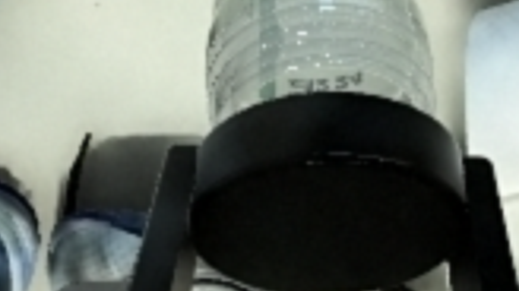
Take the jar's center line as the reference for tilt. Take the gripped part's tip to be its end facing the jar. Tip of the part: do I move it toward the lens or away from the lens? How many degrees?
Away from the lens, 4°
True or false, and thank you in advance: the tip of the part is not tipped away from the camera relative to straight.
True
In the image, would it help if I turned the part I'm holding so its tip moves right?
No
